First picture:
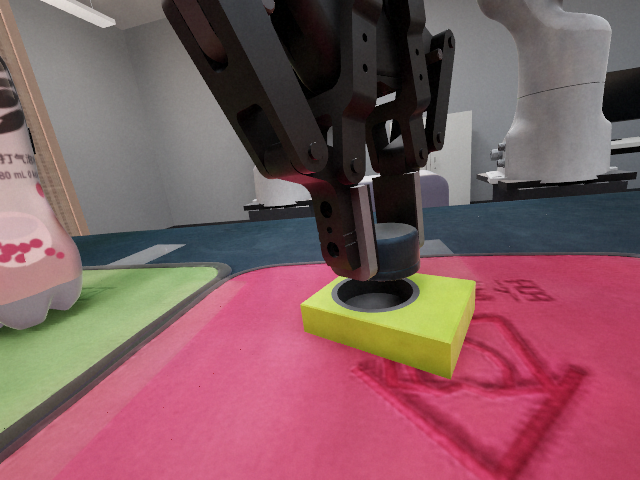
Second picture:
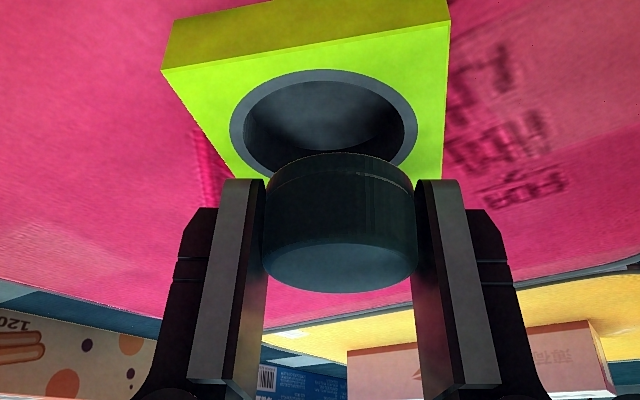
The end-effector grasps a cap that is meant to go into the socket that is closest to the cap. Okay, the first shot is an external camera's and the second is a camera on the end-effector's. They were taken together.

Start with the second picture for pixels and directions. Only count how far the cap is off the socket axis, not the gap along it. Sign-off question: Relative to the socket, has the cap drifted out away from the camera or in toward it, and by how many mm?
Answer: Out away from the camera, 4 mm
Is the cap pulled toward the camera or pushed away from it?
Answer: pushed
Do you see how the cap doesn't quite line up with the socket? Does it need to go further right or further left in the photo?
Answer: It needs to go further left.
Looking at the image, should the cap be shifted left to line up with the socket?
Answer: Yes
